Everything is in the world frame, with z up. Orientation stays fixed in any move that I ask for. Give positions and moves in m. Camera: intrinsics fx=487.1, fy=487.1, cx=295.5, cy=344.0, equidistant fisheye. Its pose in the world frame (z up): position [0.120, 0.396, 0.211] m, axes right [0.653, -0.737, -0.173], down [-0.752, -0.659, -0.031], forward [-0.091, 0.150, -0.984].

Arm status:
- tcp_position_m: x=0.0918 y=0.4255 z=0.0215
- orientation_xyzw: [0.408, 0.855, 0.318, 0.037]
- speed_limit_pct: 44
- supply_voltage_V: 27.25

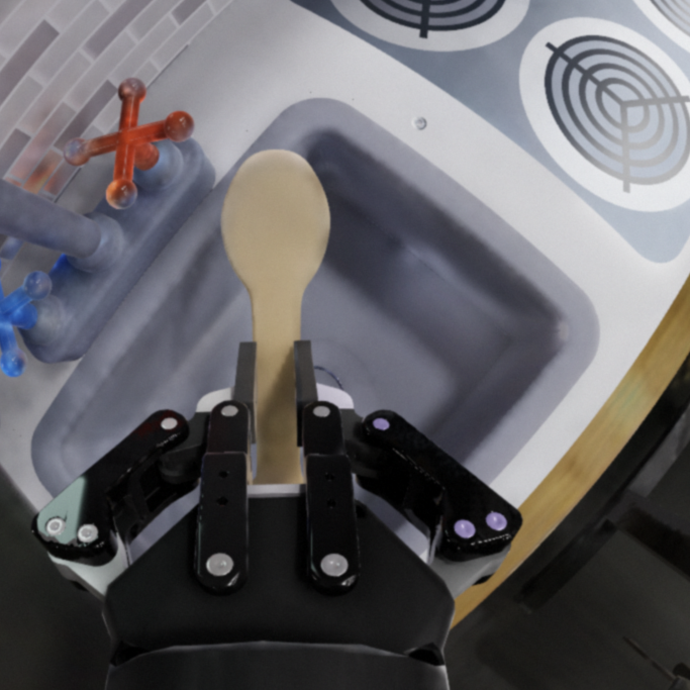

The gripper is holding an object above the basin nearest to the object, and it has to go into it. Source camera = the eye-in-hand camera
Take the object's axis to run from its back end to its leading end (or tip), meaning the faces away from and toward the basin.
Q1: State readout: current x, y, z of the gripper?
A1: x=0.0918 y=0.4255 z=0.0215
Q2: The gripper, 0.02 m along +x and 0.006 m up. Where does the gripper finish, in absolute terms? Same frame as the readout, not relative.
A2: x=0.1118 y=0.4255 z=0.0275
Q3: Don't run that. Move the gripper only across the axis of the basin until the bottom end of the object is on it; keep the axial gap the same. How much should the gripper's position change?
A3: x=-0.0210 y=-0.0141 z=0.0000
